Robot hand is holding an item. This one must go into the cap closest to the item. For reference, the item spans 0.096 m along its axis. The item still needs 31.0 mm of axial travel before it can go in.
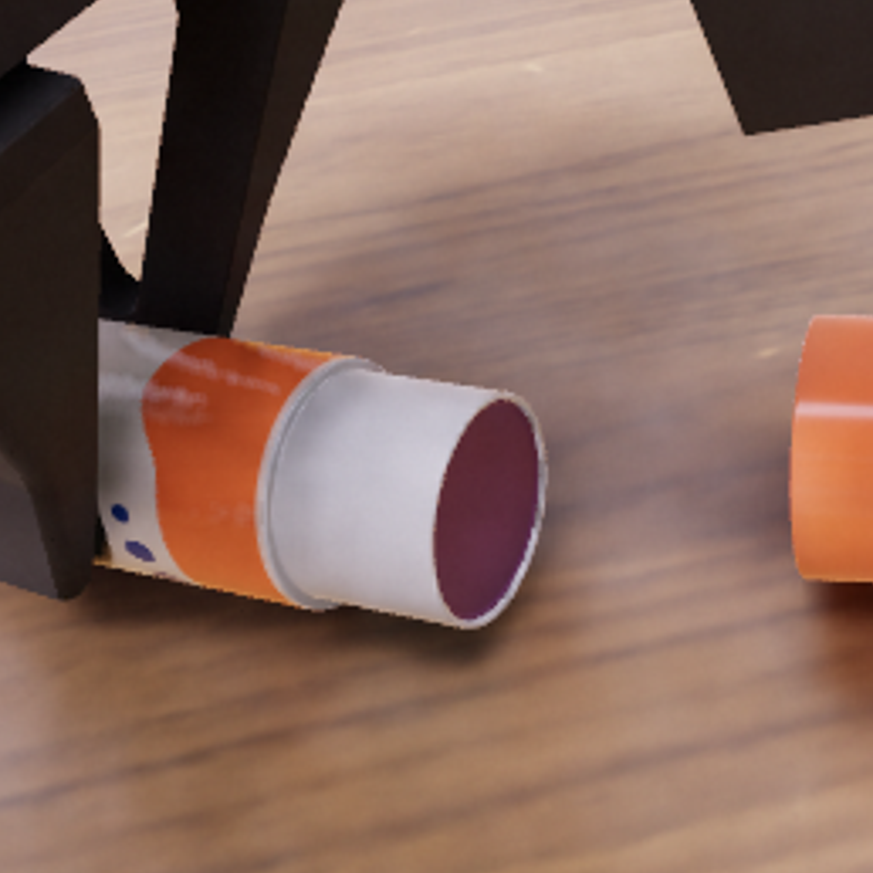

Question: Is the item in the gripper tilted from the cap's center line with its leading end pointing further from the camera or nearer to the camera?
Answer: Nearer
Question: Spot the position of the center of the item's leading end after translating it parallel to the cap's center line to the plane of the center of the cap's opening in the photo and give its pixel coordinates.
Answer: (795, 528)
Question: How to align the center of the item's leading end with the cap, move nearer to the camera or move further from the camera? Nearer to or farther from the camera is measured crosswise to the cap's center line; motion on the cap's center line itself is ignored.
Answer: Further
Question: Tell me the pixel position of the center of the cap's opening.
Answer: (811, 446)
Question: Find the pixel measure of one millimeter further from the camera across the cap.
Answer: 1.4
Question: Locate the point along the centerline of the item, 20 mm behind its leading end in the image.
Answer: (325, 480)
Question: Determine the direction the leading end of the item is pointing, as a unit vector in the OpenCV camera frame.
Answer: [0.94, 0.15, -0.30]
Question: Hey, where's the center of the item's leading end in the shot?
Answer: (493, 511)
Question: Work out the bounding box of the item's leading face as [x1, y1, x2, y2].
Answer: [431, 393, 547, 629]
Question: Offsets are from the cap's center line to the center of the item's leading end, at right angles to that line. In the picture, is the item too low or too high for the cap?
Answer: It's too low in the picture.
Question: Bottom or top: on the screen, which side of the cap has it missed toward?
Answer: bottom
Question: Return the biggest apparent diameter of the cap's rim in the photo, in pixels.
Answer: 246
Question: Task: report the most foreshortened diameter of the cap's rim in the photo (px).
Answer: 35
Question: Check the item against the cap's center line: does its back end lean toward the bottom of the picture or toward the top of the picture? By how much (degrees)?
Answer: 6° up
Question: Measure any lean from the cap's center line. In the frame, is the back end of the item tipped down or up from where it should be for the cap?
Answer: up
